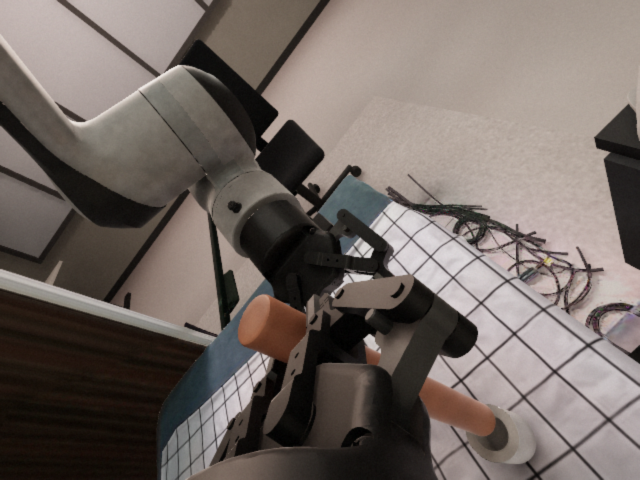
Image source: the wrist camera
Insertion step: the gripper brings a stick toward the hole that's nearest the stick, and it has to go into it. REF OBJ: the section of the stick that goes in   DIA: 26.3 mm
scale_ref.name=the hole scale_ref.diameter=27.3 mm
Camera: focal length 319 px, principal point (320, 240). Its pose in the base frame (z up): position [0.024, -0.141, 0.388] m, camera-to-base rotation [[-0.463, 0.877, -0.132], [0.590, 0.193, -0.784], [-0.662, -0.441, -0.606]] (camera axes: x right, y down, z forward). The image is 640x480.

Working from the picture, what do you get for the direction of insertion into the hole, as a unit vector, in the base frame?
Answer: [0.00, 0.00, -1.00]

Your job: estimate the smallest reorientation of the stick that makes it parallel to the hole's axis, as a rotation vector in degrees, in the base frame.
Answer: [-6, 2, 0]

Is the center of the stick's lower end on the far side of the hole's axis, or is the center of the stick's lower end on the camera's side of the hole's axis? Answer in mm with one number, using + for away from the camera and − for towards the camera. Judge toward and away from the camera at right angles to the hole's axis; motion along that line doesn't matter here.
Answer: 7.2

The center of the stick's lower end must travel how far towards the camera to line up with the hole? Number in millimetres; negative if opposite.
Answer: 7.2

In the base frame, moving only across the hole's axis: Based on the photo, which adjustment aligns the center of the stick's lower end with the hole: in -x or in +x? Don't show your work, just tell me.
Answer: +x

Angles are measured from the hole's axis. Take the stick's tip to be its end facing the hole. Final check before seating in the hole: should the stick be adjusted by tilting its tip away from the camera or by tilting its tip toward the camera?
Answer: It should be adjusted by tilting its tip 5° away from the camera.

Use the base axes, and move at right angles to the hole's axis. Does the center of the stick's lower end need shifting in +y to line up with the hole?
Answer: yes

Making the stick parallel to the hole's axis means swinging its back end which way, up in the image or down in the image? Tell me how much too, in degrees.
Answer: 4 degrees down

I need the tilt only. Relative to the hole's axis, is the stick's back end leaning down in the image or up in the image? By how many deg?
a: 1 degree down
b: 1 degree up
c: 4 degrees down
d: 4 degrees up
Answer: d

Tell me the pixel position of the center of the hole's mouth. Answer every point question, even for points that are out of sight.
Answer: (490, 432)

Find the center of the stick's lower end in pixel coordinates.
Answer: (480, 419)

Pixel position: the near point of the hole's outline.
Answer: (508, 436)

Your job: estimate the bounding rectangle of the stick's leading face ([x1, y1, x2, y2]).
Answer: [466, 403, 496, 436]

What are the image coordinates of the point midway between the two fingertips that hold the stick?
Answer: (308, 332)

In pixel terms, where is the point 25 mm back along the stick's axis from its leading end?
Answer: (467, 413)

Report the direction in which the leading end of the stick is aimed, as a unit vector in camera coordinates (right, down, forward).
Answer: [0.70, 0.49, 0.52]

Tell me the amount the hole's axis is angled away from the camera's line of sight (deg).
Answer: 17

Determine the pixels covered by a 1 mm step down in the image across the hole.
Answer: 1.3

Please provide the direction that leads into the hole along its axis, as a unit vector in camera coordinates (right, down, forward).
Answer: [0.66, 0.44, 0.61]

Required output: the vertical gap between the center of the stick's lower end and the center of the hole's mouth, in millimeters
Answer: 2.8

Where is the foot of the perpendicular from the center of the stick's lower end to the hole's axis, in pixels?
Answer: (489, 431)

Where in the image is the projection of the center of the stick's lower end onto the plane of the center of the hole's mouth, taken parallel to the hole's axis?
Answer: (481, 419)

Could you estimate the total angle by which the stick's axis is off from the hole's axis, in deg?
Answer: 6
